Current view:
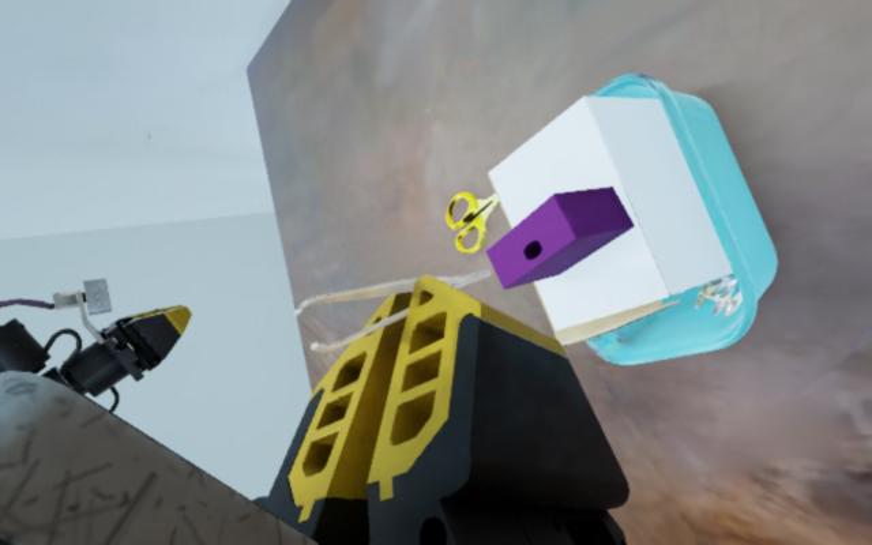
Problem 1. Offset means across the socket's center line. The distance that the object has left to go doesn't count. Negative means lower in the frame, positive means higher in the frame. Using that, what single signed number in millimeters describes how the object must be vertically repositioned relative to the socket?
+4.8 mm
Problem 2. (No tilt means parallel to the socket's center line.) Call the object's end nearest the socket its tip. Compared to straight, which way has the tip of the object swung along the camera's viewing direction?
Away from the camera
